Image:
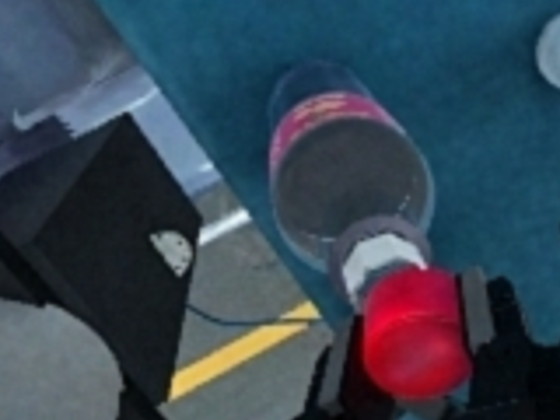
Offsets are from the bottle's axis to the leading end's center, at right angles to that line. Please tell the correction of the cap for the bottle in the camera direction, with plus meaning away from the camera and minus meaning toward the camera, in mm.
-4.2 mm
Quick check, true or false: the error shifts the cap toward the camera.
False
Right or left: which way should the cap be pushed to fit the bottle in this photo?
It should be pushed to the left.
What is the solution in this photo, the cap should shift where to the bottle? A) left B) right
A
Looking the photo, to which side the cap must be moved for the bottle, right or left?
Left
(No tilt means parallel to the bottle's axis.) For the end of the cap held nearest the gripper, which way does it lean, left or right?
left
